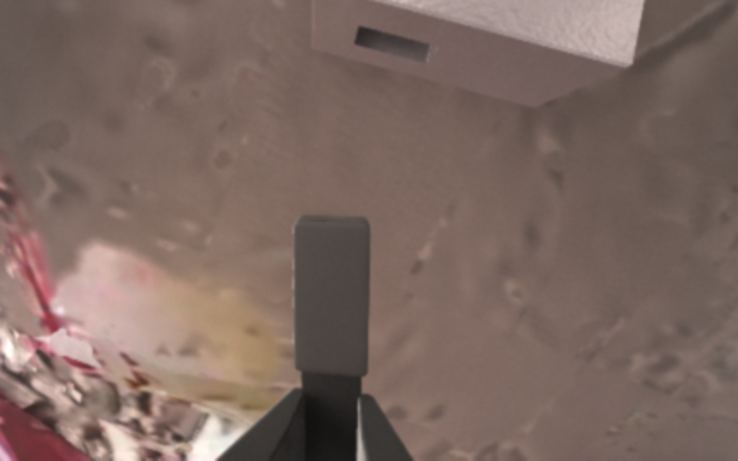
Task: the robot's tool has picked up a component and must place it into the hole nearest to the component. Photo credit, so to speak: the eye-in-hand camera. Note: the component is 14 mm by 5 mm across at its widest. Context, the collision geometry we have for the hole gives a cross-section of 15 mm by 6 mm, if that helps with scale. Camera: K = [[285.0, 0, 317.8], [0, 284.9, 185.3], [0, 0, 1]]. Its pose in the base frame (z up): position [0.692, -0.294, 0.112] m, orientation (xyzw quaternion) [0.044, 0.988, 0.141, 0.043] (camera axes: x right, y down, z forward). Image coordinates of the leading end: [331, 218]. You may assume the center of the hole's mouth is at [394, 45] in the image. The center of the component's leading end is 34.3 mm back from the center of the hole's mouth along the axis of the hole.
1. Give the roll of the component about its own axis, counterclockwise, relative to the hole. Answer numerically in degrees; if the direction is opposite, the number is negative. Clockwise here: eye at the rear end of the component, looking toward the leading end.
6.6
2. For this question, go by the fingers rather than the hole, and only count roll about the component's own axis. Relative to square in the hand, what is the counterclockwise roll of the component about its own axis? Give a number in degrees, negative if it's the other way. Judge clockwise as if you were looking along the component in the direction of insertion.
0.1
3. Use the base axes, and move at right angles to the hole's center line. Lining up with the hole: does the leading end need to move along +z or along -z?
+z
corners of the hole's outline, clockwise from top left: [358, 25], [439, 47], [426, 63], [353, 44]
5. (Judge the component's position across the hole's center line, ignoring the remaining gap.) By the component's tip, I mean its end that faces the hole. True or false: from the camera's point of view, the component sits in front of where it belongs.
False
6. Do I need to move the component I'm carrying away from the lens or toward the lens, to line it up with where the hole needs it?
I need to move it toward the lens.
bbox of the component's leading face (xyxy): [292, 214, 371, 222]
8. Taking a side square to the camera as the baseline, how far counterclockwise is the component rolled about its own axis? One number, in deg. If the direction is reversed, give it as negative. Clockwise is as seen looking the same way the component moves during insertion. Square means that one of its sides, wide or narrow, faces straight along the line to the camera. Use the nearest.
4.0
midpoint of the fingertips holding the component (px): [331, 419]
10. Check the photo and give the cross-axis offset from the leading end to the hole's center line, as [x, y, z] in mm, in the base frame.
[-3.2, 0.5, 1.6]
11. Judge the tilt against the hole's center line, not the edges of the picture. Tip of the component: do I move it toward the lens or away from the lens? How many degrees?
Away from the lens, 12.4°
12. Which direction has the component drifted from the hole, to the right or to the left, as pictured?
It has drifted to the left.
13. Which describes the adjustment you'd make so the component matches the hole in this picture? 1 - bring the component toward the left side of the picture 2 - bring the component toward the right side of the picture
2
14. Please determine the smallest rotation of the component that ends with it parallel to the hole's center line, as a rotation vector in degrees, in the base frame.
[12, 1, -14]
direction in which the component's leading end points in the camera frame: [0.00, -0.99, -0.12]
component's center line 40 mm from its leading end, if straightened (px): [274, 438]
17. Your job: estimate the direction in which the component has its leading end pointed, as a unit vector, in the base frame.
[-0.08, -0.98, -0.17]
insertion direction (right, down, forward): [0.26, -0.96, 0.07]
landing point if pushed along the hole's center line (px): [376, 46]
